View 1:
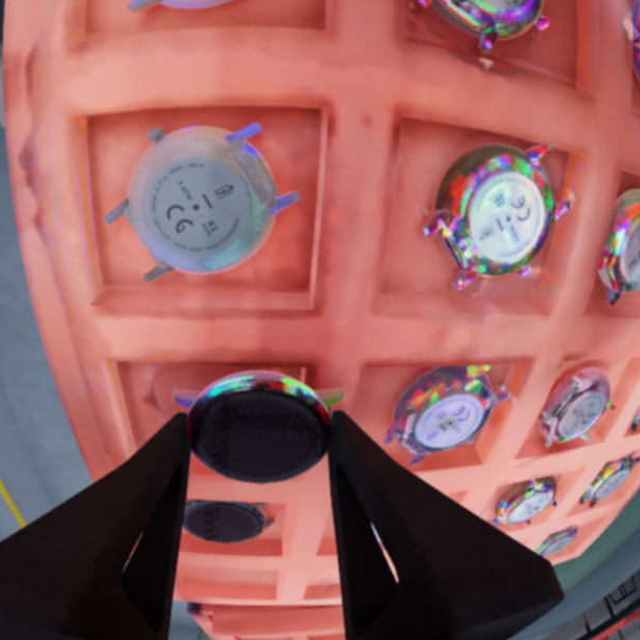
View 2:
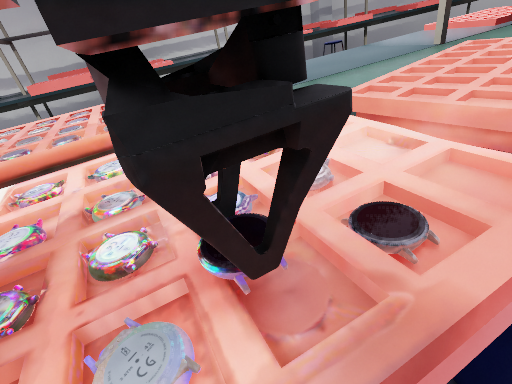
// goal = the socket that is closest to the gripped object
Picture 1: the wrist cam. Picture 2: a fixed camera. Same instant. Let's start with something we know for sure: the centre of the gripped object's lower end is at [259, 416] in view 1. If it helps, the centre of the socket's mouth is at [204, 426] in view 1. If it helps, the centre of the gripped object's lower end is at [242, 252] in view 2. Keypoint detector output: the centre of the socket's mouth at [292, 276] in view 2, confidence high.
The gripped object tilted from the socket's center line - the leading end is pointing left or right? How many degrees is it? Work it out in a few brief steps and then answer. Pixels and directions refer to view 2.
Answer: Leading end at [242, 252]
10 mm back along its center line: [238, 238]
If it were straight, that would be at [238, 238]
The difference has a component of 0.3 px left
At about 2.0 px/mm, that's 0.3 / 2.0 = 0.2 mm
Its rear end leans asin(0.2 / 10) = 1° that way, so its leading end points right
So: right, 1 degree
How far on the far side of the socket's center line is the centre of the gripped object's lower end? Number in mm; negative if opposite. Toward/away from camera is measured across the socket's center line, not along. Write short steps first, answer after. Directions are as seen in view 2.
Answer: View 2: leading end at [242, 252], socket at [292, 276]
View 1: leading end at [259, 416], socket at [204, 426]
Let g be the gap along the axis, d the offset away from view 2's camera, and s the offset to the right in view 2
s ≈ -22.4 mm
In view 2 it looks 14.8 mm out along the axis: 0.66 g + 0.75 d + 0.09 s = 14.8
In view 1 it looks 16.0 mm across the axis (right is positive): 0.99 d - 0.15 s = 16.0
Solving: g = 11.0 mm, d = 12.8 mm
So: +12.8
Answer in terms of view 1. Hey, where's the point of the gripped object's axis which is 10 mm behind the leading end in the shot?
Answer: [258, 439]
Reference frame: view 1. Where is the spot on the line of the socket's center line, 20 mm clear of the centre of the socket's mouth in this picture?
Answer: [196, 469]
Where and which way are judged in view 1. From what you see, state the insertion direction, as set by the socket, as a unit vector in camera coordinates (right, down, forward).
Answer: [0.02, -0.48, 0.88]
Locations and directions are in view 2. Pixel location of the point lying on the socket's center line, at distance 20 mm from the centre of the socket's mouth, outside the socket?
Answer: [288, 247]
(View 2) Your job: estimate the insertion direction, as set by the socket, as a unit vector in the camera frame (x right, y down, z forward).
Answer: [0.17, 0.84, 0.51]
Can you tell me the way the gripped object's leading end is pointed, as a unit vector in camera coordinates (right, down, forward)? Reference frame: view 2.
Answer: [0.19, 0.83, 0.52]
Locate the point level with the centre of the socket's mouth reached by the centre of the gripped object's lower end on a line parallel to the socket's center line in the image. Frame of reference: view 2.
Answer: [246, 267]
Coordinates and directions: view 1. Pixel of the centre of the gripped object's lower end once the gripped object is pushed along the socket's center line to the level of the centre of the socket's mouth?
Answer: [260, 394]
